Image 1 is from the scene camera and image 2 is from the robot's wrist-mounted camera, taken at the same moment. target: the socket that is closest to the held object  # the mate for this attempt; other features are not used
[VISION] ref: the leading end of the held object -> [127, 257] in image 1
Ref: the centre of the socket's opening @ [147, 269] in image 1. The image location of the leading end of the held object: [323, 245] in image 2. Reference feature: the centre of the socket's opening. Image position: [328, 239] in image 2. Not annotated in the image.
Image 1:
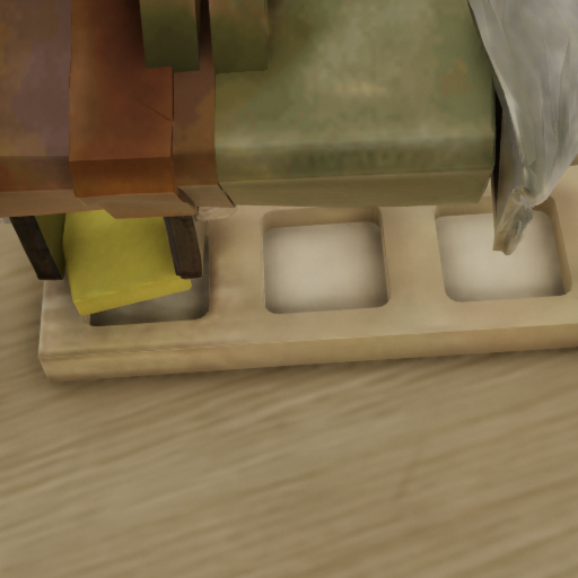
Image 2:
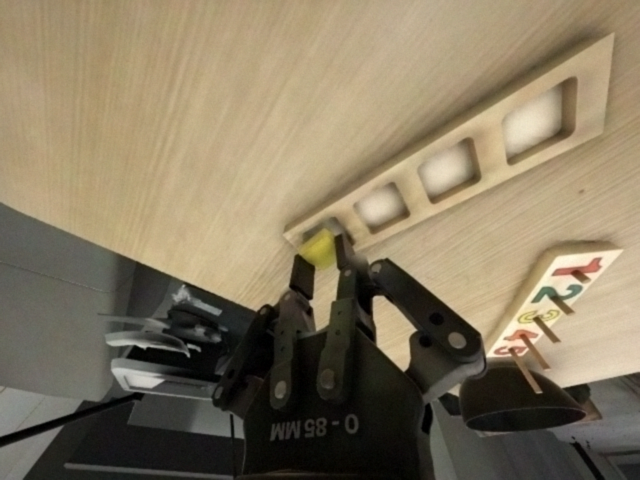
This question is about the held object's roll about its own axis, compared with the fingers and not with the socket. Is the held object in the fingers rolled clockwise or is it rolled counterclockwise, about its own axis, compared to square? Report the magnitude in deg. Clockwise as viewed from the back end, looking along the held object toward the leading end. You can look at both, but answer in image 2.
Counterclockwise, 14°

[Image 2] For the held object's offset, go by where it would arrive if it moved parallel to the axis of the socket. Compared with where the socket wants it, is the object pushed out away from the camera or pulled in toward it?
Pushed out

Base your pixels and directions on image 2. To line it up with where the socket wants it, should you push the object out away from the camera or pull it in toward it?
Pull in

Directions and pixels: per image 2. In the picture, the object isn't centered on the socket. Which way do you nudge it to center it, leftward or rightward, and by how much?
Rightward, 4.3 mm

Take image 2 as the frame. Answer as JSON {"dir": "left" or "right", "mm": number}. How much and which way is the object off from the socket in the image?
{"dir": "left", "mm": 4.3}

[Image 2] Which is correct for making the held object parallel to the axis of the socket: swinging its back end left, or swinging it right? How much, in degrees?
Left, 4°

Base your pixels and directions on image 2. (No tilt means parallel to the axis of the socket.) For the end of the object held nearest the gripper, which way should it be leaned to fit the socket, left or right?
left

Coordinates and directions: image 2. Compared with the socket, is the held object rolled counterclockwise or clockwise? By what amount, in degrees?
Counterclockwise, 11°

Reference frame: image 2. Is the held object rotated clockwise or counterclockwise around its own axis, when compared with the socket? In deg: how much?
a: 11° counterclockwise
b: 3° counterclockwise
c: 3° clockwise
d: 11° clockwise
a

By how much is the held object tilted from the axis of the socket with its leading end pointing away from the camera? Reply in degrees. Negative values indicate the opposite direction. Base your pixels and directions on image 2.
-8

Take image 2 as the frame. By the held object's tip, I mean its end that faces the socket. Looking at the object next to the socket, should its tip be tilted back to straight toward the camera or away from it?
Its tip should be tilted back away from the camera.
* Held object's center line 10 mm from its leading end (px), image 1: [120, 241]
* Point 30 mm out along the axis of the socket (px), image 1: [130, 206]
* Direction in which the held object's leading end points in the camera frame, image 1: [0.05, 0.40, 0.91]
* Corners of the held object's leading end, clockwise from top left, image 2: [298, 247], [324, 227], [348, 244], [322, 261]
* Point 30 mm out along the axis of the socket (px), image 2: [328, 263]
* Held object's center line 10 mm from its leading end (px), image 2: [324, 254]
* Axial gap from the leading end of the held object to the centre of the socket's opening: 5.6 mm
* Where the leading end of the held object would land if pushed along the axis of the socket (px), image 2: [323, 241]
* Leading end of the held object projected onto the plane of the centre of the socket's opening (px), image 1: [130, 268]
